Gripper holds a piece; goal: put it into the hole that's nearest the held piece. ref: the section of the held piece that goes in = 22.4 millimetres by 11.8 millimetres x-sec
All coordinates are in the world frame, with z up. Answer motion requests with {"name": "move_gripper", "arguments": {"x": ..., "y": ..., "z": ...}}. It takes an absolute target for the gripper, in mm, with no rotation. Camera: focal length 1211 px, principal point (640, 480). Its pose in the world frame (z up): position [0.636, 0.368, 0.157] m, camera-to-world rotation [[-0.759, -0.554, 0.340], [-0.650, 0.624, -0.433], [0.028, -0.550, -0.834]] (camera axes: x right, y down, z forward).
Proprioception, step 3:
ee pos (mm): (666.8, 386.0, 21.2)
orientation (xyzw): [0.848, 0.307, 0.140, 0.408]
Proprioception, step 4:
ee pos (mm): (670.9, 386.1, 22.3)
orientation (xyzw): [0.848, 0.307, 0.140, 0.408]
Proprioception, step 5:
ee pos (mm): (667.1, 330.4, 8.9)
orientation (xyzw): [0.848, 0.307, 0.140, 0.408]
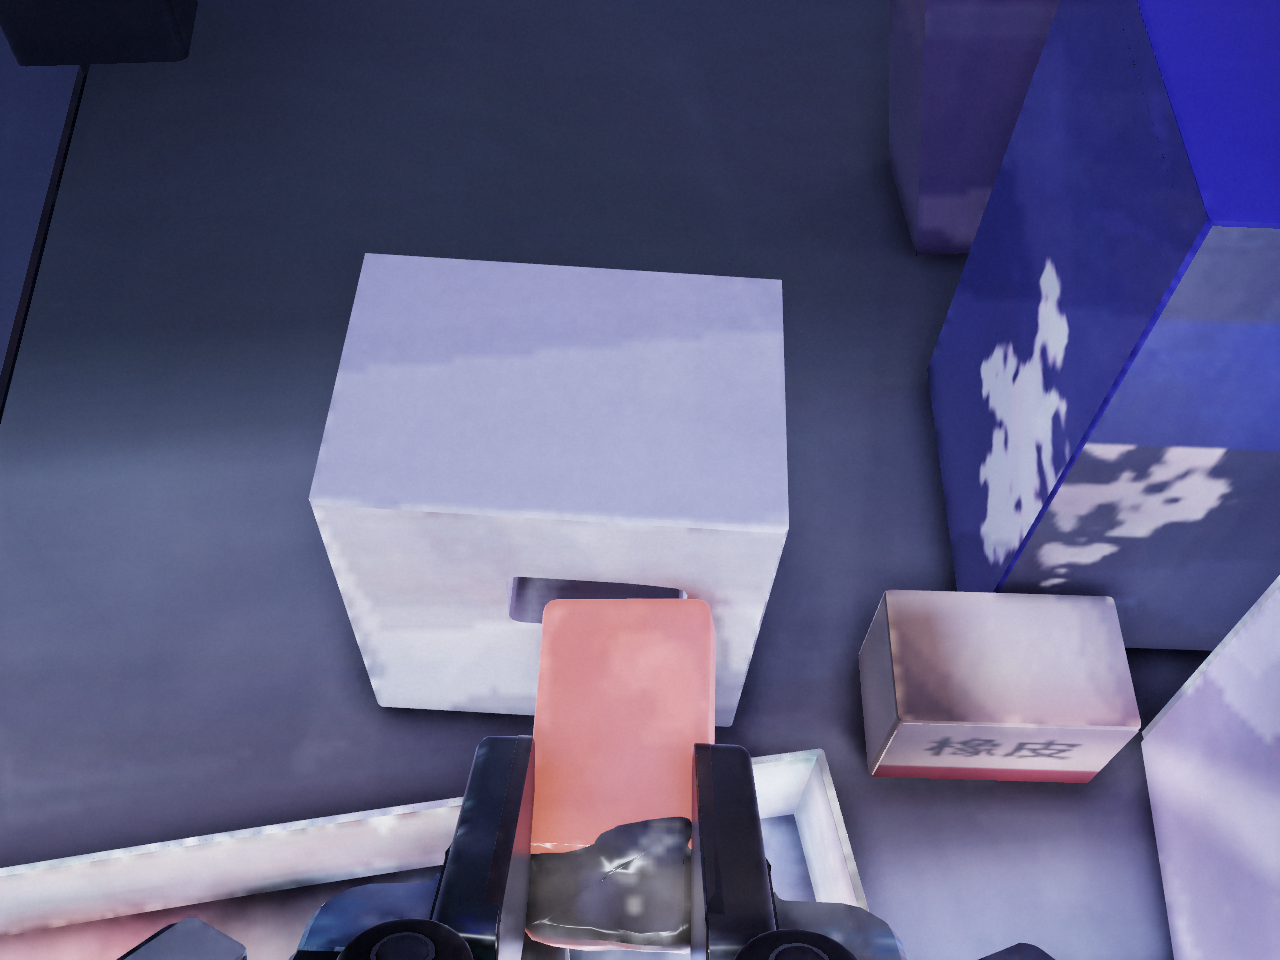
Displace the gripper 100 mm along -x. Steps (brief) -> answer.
Now at (667.1, 330.4, 8.9)
Move by (-100.0, 0.0, 0.0)
x: 667.1 - 100.0 = 567.1
y: 330.4 + 0.0 = 330.4
z: 8.9 + 0.0 = 8.9
Final answer: {"name": "move_gripper", "arguments": {"x": 567.1, "y": 330.4, "z": 8.9}}

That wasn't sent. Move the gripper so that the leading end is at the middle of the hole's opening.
{"name": "move_gripper", "arguments": {"x": 671.5, "y": 332.6, "z": 7.7}}

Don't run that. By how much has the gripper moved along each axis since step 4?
(-3.8, -55.7, -13.4)
